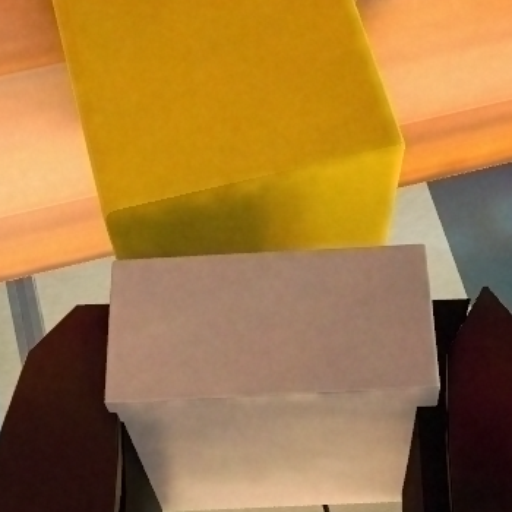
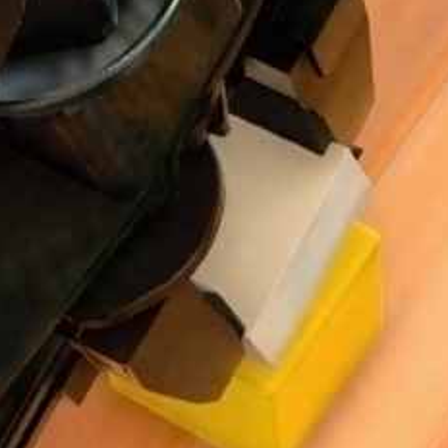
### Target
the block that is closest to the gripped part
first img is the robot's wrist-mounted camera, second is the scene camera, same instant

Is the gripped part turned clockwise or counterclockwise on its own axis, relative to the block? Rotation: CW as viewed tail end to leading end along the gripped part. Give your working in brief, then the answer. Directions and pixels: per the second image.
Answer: Across its leading end, its midline runs from (184, 329) to (281, 145)
Matched to the block, that would run from (179, 327) to (285, 147)
So it's rolled about 3° counterclockwise
=> Counterclockwise
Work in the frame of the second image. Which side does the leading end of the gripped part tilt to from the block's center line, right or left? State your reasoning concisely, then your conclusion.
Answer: Leading end at (233, 237)
10 mm back along its center line: (214, 213)
If it were straight, that would be at (229, 202)
The difference has a component of 16.3 px left
At about 7.49 px/mm, that's 16.3 / 7.49 = 2.2 mm
Its tail end leans asin(2.2 / 10) = 13° that way, so its leading end points right
=> Right
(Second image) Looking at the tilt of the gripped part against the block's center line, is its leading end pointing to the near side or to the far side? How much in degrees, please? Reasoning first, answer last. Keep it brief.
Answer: Leading end at (233, 237)
10 mm back along its center line: (214, 213)
If it were straight, that would be at (229, 202)
The difference has a component of 8.2 px to the near side
At about 6.57 px/mm, that's 8.2 / 6.57 = 1.2 mm
Its tail end leans asin(1.2 / 10) = 7° that way, so its leading end points to the far side
=> Far side, 7°
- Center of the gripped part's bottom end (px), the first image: (278, 325)
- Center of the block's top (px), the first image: (260, 252)
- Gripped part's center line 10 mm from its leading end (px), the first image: (280, 415)
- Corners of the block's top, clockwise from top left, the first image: (100, 217), (410, 144), (384, 279), (139, 339)
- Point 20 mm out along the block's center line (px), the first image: (311, 427)
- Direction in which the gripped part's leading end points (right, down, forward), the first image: [-0.02, -0.89, 0.45]
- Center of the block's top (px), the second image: (237, 264)
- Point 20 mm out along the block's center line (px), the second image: (229, 194)
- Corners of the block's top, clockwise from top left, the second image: (205, 136), (385, 231), (270, 397), (88, 297)
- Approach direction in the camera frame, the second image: [0.03, 0.45, 0.89]
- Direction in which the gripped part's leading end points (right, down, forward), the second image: [0.23, 0.30, 0.93]
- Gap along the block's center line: 8.6 mm
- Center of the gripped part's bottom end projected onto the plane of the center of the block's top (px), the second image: (236, 266)
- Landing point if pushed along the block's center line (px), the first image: (257, 253)
